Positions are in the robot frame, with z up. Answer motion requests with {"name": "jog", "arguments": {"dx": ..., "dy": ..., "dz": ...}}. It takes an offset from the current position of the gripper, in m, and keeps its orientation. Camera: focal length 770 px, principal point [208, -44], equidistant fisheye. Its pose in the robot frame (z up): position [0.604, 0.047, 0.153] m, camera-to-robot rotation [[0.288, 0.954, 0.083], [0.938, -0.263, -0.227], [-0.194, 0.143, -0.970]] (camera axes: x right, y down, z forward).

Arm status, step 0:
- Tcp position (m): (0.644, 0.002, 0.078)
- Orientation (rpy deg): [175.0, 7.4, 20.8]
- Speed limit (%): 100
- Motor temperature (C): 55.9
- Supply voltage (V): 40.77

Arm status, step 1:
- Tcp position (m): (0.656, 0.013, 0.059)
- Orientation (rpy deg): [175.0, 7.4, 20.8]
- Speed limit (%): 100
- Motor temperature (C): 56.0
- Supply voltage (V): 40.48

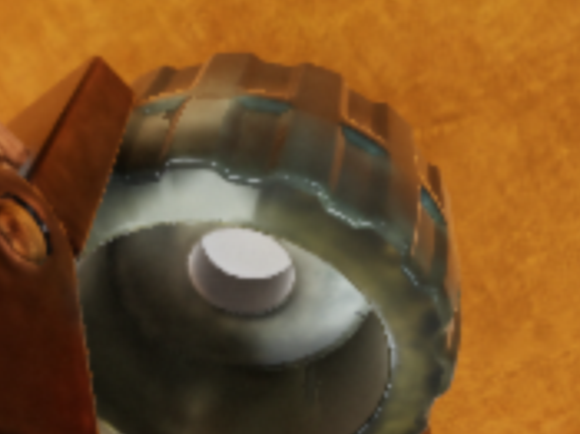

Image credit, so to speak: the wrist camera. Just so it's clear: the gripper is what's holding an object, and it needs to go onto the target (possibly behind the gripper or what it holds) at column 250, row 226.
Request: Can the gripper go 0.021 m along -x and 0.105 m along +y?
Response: {"name": "jog", "arguments": {"dx": -0.021, "dy": 0.105, "dz": 0.000}}
